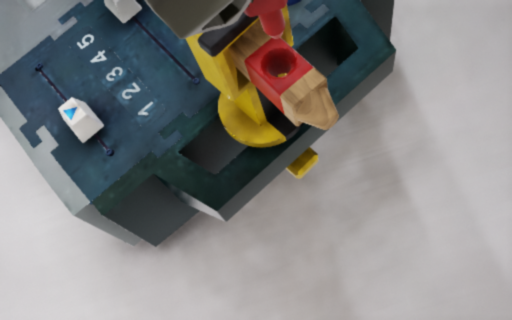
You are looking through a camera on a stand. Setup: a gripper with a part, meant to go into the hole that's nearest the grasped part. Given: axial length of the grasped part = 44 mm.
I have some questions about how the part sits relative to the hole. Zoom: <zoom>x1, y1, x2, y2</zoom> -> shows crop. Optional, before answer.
<zoom>230, 0, 380, 150</zoom>
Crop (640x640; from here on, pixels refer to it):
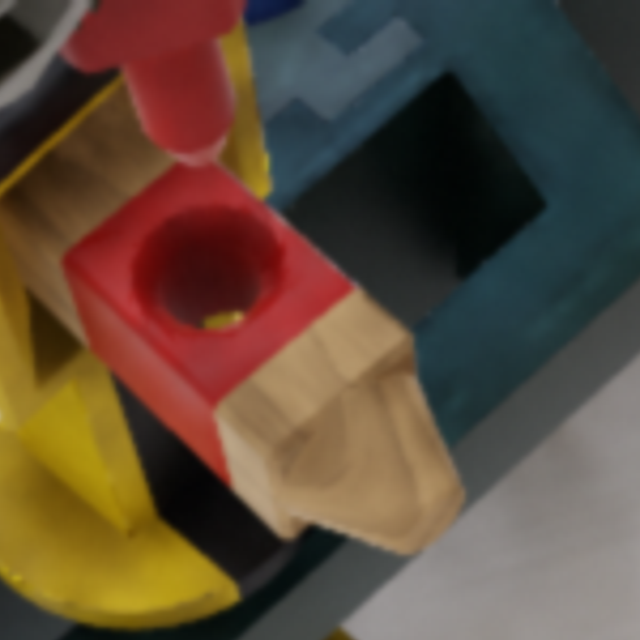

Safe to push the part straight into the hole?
Not yet. Swing the part's rear end 3° right, pivoting on its lower end. Move the part 1.6 mm left and 2.7 mm away from the camera. Then push it straight in.

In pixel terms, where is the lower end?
[201, 149]

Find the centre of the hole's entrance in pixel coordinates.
[207, 270]

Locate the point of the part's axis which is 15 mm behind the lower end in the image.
[160, 24]

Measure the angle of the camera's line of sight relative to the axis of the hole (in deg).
33°

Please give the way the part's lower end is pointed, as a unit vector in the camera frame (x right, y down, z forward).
[0.22, 0.34, 0.92]

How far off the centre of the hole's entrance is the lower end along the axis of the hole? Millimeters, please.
19.9 mm

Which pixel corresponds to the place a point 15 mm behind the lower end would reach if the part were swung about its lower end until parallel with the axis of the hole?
[173, 18]

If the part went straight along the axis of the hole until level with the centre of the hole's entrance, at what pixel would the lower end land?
[231, 293]

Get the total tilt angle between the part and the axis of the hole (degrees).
4°
